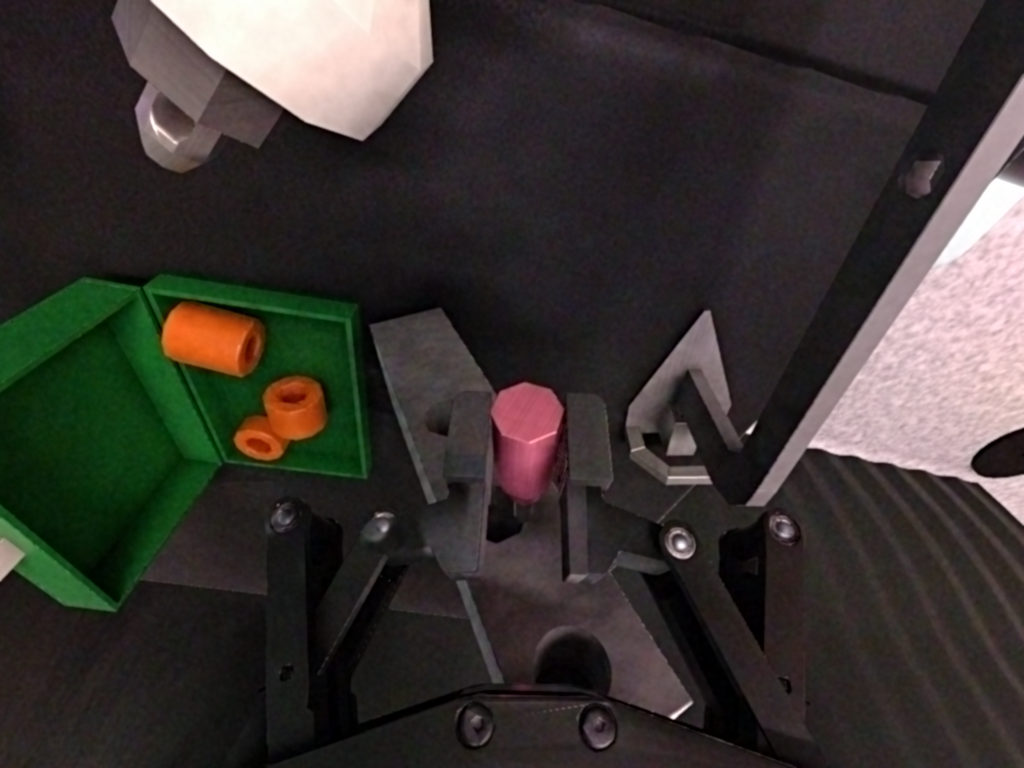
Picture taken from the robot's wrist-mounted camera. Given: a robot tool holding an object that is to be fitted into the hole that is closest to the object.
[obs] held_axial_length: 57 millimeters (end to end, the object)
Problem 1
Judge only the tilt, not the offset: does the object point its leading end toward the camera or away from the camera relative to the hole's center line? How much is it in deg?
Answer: Away, 9 degrees

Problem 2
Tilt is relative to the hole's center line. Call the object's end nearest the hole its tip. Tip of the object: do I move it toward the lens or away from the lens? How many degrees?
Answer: Toward the lens, 9°

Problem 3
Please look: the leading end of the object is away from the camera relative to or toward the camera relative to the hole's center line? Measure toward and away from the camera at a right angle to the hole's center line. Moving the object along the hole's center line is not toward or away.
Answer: Toward

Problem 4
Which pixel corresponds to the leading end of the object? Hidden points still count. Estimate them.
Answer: [523, 519]

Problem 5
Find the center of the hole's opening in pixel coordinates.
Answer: [496, 512]

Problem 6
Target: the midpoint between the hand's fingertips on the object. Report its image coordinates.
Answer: [527, 412]

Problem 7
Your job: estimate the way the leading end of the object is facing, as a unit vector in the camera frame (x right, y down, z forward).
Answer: [0.01, 0.63, 0.78]

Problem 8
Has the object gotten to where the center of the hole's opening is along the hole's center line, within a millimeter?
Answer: Yes

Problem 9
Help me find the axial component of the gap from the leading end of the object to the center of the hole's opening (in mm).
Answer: 0.7 mm

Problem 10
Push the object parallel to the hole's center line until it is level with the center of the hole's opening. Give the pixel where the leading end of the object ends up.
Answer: [523, 520]
